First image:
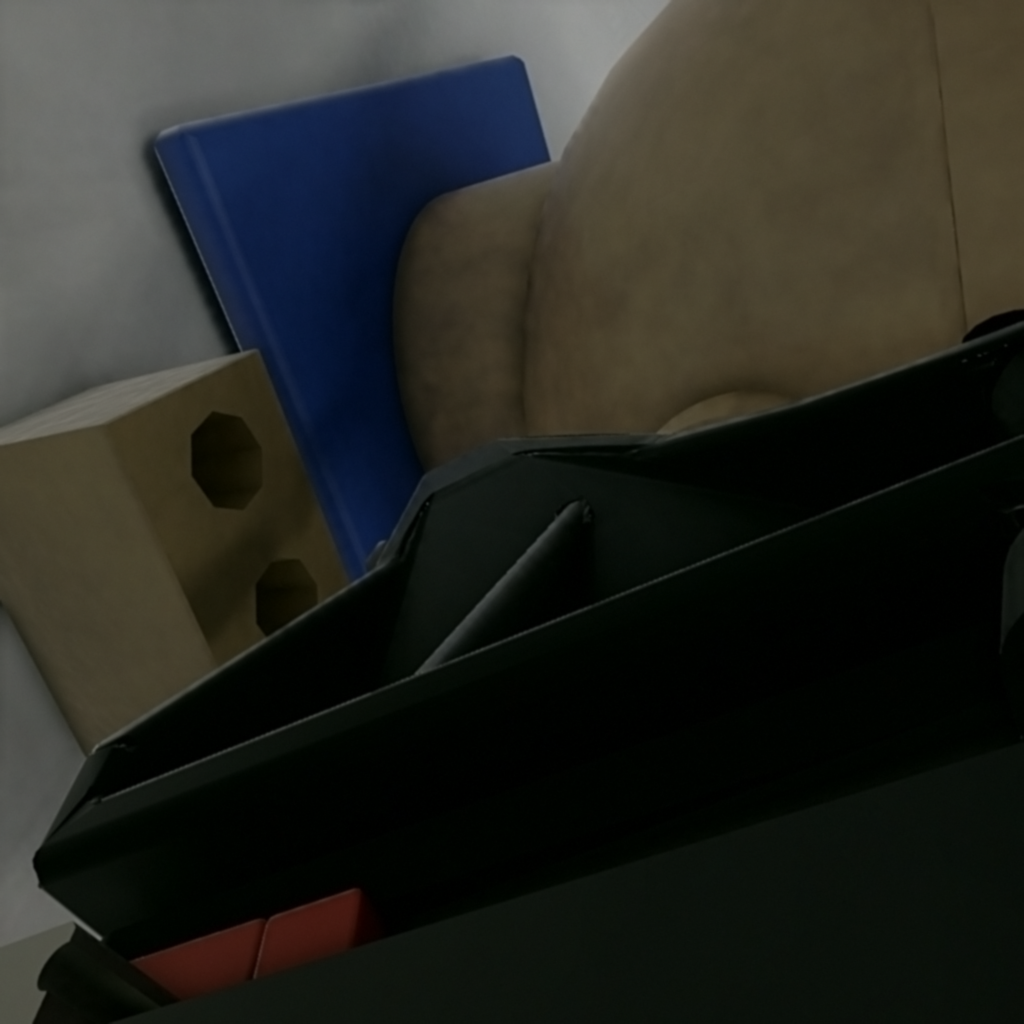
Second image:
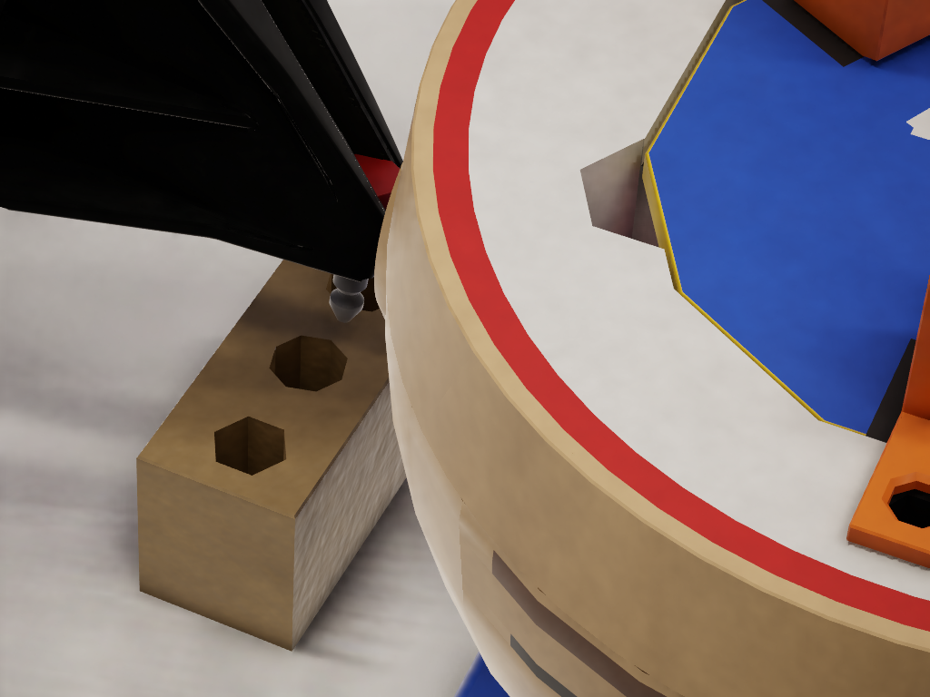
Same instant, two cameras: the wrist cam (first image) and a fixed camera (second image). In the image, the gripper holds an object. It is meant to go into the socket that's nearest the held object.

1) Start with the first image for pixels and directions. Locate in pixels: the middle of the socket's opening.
[288, 603]

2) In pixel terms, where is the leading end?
[369, 567]

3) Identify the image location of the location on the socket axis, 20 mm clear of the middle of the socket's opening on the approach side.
[401, 595]

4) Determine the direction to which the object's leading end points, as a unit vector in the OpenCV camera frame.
[-0.83, 0.27, 0.48]

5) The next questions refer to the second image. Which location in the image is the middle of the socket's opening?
[308, 363]

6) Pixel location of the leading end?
[343, 319]

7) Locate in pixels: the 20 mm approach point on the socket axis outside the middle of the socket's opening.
[310, 282]

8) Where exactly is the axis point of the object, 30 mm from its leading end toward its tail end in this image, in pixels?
[368, 180]

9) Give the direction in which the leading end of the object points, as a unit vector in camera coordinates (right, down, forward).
[-0.16, 0.78, 0.60]

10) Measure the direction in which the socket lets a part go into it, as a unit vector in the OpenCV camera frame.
[-0.05, 0.70, 0.71]

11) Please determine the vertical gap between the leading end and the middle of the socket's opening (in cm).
1.2 cm

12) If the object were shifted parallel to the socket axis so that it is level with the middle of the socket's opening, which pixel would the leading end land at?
[341, 366]

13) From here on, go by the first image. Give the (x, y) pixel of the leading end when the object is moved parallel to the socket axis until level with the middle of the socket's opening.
[305, 573]

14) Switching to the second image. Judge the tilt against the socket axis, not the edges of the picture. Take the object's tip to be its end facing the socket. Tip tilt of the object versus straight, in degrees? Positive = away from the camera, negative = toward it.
-8°

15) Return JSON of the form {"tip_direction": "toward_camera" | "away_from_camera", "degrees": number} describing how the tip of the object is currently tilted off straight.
{"tip_direction": "toward_camera", "degrees": 8}

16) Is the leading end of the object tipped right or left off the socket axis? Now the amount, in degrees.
left, 7°

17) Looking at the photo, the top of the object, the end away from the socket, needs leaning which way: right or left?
left

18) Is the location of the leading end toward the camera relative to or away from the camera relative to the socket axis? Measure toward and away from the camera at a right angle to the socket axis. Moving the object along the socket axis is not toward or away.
toward
